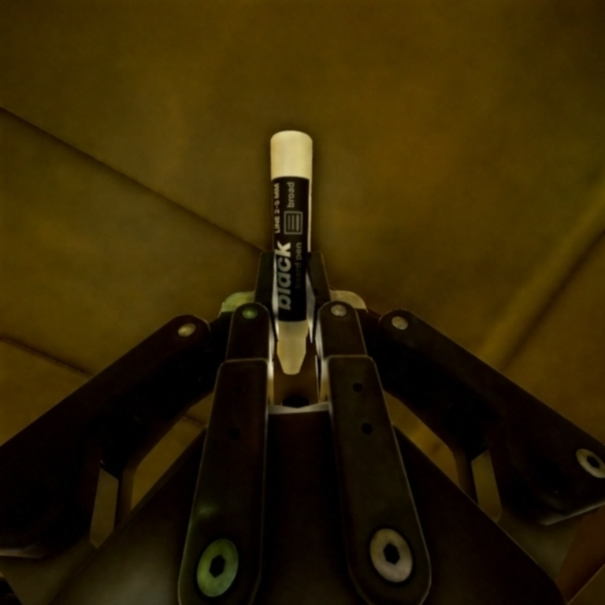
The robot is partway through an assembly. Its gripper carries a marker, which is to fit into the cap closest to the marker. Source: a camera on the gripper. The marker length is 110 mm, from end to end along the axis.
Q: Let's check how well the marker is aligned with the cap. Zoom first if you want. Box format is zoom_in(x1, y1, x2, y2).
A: zoom_in(230, 300, 390, 460)
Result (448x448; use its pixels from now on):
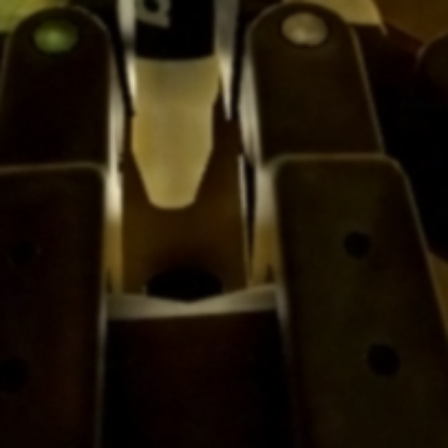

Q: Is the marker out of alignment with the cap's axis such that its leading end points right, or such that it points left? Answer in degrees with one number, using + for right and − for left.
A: 0.2

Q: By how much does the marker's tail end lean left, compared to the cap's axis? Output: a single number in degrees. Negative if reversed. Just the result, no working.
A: 0.2

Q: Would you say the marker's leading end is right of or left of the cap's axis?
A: Left

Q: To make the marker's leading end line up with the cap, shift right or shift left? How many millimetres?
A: 2.4 mm right

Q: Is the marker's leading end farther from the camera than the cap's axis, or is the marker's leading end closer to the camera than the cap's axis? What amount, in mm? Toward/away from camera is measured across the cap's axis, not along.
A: 1.8 mm farther

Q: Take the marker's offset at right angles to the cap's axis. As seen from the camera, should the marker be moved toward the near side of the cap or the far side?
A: near
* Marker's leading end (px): (171, 198)
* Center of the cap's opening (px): (184, 289)
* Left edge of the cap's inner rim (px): (145, 289)
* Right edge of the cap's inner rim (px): (223, 289)
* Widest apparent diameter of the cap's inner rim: 78 px
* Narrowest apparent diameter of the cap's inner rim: 43 px
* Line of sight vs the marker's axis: 65.1°
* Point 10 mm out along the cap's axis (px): (184, 239)
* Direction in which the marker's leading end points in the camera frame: [-0.01, 0.98, 0.18]
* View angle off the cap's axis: 58.9°
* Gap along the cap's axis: 17.4 mm
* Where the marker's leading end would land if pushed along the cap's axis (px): (171, 284)
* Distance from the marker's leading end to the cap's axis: 3.0 mm
